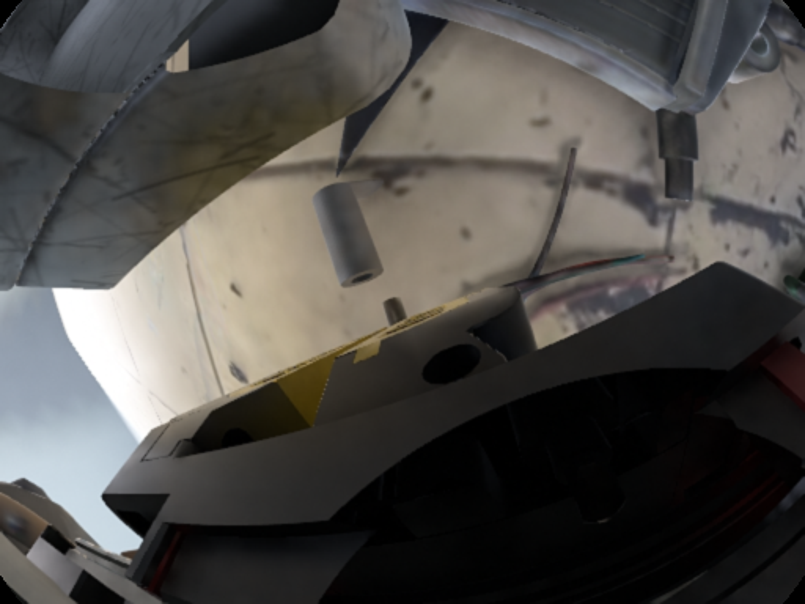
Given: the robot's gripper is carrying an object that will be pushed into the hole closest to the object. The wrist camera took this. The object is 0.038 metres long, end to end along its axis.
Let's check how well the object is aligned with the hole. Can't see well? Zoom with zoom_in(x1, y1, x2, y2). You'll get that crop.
zoom_in(300, 210, 460, 370)
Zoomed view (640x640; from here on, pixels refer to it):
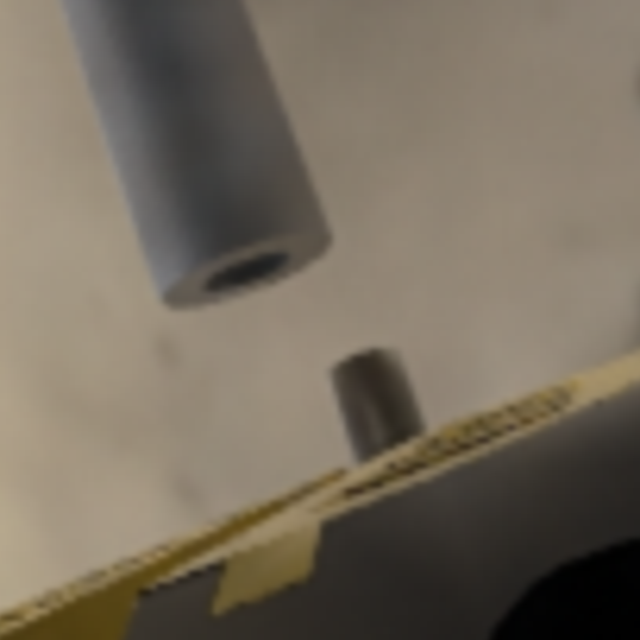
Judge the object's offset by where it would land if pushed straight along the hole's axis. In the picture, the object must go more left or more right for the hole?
More left
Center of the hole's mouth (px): (247, 272)
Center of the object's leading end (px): (364, 364)
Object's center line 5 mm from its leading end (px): (382, 420)
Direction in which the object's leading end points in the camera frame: [-0.31, -0.90, 0.30]
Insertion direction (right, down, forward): [-0.36, -0.92, 0.14]
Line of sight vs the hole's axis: 76°
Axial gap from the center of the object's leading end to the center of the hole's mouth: 10.9 mm
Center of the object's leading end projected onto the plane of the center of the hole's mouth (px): (319, 244)
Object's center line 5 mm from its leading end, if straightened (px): (385, 421)
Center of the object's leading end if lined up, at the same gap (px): (291, 392)
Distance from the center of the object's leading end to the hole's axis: 6.5 mm
